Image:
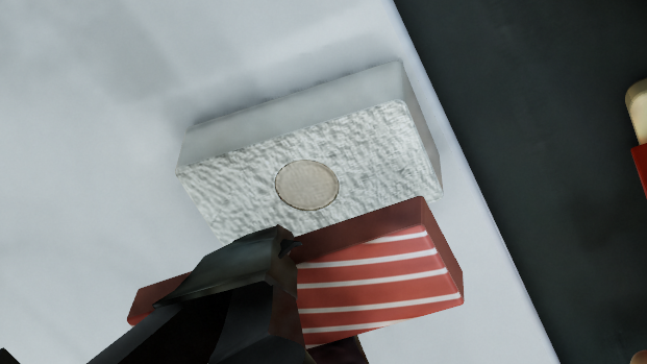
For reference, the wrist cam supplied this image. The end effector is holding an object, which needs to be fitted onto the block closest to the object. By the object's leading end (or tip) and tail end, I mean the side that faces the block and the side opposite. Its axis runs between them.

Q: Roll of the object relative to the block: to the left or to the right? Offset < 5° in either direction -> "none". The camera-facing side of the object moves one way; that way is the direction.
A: none

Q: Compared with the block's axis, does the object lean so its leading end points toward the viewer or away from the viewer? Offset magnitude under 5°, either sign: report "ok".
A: ok

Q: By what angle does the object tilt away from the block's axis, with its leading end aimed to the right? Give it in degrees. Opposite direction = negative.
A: 1.4

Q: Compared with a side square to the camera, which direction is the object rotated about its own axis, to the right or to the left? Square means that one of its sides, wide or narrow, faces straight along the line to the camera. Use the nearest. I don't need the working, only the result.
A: left

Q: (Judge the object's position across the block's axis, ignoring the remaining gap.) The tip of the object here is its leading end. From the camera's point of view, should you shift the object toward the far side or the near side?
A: The far side

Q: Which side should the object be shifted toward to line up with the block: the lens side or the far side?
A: the far side

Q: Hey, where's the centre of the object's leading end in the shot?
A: (295, 280)

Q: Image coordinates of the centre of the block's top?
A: (309, 185)

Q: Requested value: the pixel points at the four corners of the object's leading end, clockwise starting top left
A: (134, 288), (422, 192), (464, 272), (190, 353)

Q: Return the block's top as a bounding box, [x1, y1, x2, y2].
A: [171, 96, 445, 260]

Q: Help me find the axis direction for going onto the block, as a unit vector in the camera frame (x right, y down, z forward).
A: [0.04, -0.63, 0.77]

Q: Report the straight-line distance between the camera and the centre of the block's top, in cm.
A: 23.9 cm

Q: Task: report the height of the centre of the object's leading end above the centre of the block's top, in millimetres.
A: 50 mm

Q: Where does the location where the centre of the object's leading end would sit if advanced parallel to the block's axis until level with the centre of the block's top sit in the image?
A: (311, 157)

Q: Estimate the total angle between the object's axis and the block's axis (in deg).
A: 1.5°
